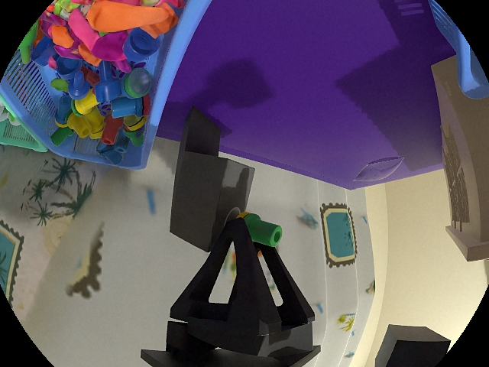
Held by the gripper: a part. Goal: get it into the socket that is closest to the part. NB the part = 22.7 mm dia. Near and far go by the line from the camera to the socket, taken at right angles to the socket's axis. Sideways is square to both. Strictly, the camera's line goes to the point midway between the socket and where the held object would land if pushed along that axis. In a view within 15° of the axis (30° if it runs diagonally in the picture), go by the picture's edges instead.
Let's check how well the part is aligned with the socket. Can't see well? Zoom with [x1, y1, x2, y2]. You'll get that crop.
[200, 170, 300, 270]
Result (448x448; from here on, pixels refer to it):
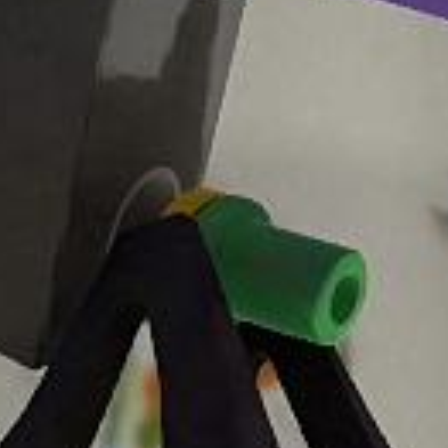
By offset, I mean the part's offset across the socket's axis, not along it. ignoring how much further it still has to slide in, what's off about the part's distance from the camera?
it's too close
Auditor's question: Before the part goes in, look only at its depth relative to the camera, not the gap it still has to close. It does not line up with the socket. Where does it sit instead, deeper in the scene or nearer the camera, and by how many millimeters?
Nearer the camera, 6 mm
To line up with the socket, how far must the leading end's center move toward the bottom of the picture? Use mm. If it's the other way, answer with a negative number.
0
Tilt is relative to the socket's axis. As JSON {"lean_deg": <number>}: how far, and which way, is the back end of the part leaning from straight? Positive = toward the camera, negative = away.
{"lean_deg": 16}
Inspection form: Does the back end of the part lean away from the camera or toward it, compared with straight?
The back end leans 16° toward the camera.
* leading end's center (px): (189, 250)
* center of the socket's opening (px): (145, 235)
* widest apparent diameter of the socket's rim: 125 px
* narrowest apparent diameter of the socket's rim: 54 px
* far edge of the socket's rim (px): (168, 243)
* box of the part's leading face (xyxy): [143, 187, 230, 312]
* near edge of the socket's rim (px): (117, 225)
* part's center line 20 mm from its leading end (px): (284, 280)
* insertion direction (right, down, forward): [-0.88, -0.22, 0.43]
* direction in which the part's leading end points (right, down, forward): [-0.75, -0.10, 0.65]
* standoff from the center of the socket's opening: 12 mm
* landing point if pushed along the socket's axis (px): (131, 229)
